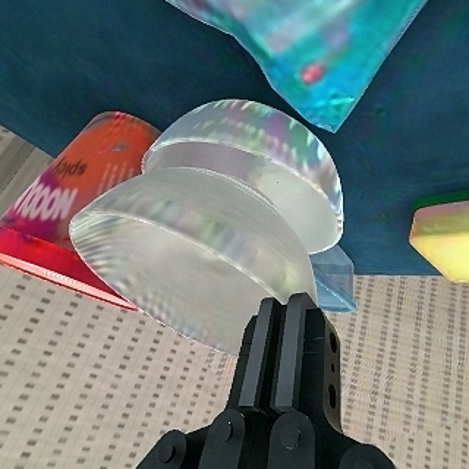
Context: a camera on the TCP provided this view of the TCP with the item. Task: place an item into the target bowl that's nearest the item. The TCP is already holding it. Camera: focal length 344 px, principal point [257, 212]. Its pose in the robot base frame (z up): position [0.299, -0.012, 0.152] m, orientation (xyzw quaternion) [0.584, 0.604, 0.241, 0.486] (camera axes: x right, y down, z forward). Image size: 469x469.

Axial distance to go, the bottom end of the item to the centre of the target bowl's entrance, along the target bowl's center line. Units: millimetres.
7.3 mm
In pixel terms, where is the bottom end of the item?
[237, 213]
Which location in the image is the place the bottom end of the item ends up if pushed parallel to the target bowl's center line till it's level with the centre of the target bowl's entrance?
[241, 201]
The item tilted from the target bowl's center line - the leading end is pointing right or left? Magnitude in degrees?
8.6 degrees right
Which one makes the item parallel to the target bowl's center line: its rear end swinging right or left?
Right
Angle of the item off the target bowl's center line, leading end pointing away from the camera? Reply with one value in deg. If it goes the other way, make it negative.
11.0
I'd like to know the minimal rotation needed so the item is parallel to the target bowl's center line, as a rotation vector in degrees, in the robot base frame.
[-4, 13, 0]
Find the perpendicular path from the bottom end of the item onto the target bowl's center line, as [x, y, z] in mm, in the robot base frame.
[10.1, -4.1, 0.0]
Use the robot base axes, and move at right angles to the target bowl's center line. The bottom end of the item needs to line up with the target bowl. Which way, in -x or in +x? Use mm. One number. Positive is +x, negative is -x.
10.1
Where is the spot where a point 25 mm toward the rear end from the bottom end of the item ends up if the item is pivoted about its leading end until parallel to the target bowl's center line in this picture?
[221, 254]
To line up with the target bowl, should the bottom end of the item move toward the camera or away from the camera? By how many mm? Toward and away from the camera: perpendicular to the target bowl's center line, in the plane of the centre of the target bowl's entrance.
10.9 mm away
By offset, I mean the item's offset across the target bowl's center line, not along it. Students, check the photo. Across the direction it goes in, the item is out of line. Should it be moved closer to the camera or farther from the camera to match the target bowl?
Farther
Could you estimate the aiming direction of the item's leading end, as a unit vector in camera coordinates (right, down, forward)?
[0.40, -0.71, 0.58]
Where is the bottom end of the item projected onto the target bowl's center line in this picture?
[234, 219]
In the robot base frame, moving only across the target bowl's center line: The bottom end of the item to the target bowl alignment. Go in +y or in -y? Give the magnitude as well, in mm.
4.1 mm -y
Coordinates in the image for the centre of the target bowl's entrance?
[238, 209]
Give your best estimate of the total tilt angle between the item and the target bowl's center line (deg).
13.9
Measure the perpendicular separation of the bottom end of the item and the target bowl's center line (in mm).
10.9
